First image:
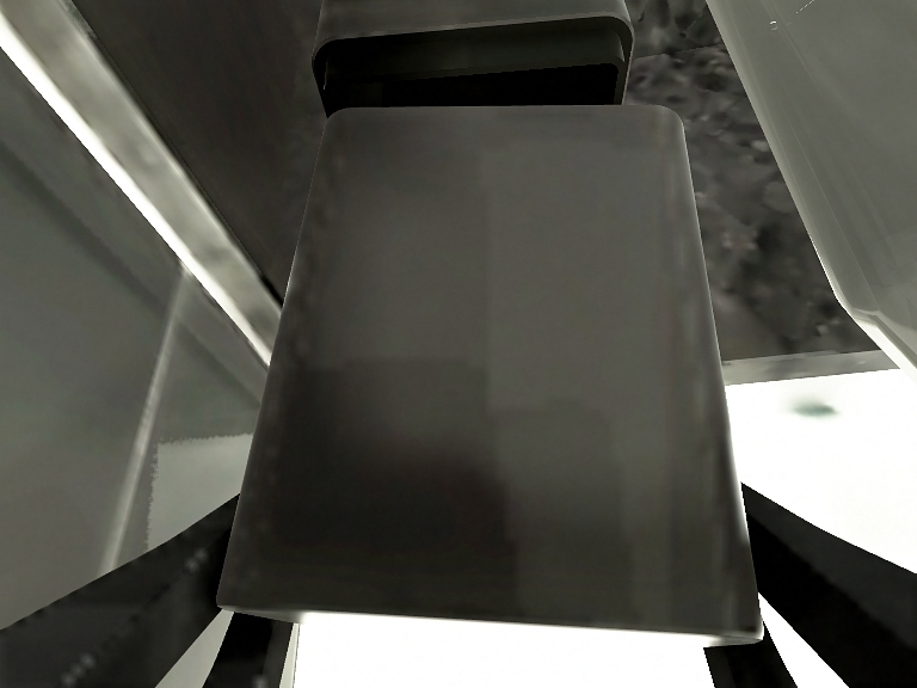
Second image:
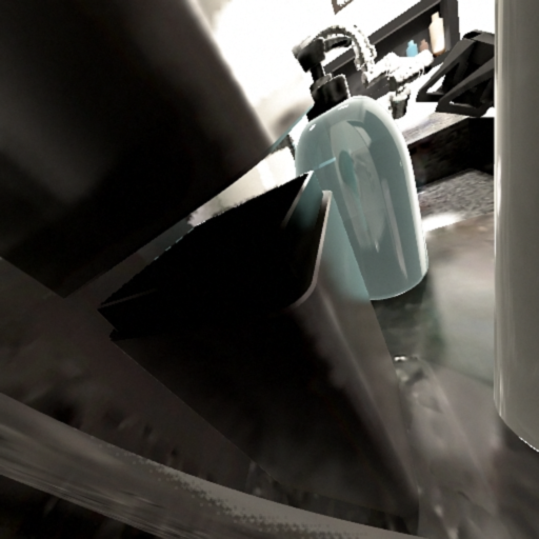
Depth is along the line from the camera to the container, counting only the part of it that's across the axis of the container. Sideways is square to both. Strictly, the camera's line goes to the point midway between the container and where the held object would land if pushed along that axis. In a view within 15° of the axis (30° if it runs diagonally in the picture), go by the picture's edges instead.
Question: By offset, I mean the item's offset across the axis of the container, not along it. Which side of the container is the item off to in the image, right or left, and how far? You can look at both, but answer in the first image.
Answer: Right, 4.0 mm

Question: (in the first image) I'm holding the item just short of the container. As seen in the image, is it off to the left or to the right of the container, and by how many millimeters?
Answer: To the right, 4.0 mm

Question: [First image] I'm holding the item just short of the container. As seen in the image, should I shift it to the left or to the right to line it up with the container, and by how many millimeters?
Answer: To the left, 4.0 mm

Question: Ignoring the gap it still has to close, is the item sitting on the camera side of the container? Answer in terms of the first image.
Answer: No

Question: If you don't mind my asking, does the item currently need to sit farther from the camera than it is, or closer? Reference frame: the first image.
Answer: closer

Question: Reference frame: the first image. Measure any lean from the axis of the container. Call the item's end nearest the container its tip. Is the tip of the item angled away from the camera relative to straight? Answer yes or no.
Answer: no

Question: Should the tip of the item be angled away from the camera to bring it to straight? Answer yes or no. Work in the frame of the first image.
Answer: yes

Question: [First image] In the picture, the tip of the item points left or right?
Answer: right
